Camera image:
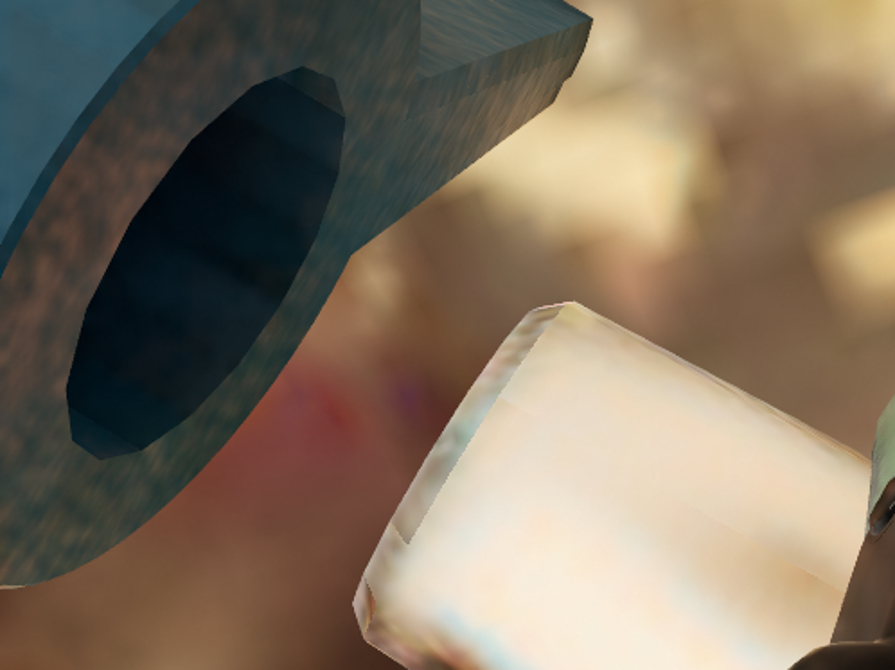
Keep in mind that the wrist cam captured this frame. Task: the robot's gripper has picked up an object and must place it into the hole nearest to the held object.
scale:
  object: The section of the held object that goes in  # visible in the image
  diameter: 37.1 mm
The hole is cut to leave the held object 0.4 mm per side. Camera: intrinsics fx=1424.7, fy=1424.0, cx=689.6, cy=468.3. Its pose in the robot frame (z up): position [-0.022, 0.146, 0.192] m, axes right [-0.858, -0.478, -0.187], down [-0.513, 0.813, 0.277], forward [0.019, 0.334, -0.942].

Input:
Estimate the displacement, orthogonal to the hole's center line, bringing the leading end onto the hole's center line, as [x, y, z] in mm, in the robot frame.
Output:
[0.0, -3.2, -1.9]
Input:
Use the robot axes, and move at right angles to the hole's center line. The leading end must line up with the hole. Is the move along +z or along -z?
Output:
-z
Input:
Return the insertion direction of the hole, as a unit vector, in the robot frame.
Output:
[1.00, 0.00, 0.00]
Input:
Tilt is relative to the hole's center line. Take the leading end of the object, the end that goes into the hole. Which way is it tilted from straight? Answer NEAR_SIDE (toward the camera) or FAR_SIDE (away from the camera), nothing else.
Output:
NEAR_SIDE
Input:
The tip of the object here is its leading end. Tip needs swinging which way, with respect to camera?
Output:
Away from the camera.
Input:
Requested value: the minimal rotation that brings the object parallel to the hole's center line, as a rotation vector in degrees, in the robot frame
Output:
[0, 4, 2]
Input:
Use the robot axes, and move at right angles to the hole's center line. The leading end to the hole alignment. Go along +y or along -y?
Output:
-y
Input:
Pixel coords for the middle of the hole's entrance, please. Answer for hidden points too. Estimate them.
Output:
(217, 268)
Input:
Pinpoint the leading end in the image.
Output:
(448, 457)
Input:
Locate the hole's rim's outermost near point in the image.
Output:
(134, 214)
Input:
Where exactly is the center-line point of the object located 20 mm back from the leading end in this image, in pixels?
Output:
(648, 576)
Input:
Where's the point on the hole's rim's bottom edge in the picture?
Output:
(96, 460)
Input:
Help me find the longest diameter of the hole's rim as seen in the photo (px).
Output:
445
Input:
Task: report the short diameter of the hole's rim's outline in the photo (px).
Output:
168
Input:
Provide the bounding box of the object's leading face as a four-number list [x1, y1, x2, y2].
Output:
[343, 295, 545, 619]
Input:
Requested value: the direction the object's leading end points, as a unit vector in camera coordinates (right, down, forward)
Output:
[-0.86, -0.51, -0.05]
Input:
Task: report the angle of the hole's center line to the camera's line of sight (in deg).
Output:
69
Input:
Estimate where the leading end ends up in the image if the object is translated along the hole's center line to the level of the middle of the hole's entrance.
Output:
(192, 304)
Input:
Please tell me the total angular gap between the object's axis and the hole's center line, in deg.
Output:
4
